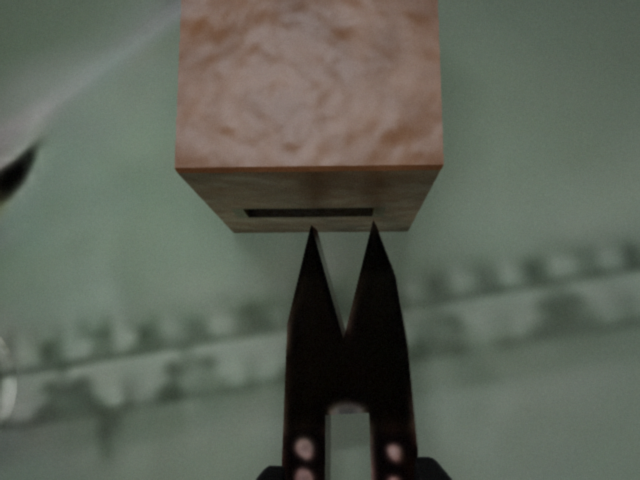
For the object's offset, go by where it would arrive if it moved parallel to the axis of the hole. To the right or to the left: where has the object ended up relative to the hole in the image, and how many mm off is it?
To the right, 6.4 mm
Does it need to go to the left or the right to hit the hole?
left
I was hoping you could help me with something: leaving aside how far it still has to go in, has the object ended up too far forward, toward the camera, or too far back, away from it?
back
